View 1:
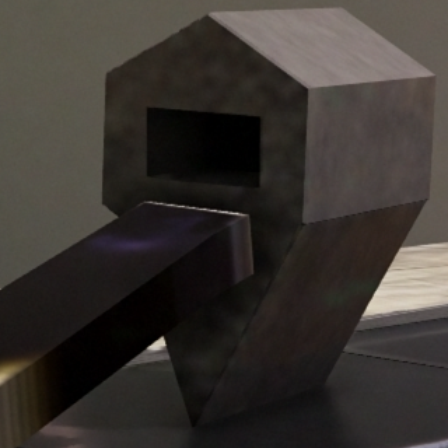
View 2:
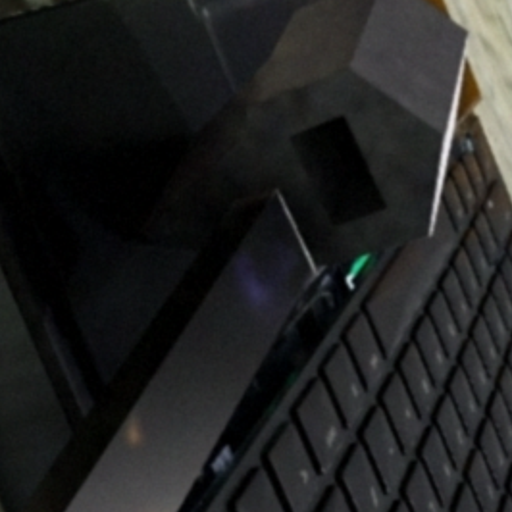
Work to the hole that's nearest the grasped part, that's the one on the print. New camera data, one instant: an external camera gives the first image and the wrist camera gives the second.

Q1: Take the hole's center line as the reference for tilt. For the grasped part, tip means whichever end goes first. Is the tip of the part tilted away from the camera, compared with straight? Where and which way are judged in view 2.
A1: No

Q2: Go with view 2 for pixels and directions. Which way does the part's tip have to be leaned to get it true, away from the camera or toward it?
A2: Away

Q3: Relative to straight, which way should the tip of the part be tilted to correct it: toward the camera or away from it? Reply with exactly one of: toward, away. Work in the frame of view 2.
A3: away

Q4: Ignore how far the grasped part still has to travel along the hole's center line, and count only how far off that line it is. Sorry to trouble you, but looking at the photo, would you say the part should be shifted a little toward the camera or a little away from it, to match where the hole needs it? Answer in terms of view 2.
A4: toward

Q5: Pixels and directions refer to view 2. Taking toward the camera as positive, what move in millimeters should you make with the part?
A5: 10.8 mm

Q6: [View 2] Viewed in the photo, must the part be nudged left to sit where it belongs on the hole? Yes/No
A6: No

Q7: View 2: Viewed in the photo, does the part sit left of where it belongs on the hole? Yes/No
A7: Yes

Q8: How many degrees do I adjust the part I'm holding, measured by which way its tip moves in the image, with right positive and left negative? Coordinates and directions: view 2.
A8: -7°

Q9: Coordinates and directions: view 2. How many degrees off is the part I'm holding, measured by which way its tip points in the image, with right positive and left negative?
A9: 7°

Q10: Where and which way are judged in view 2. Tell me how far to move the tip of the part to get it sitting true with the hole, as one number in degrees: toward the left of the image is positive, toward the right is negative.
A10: 7°
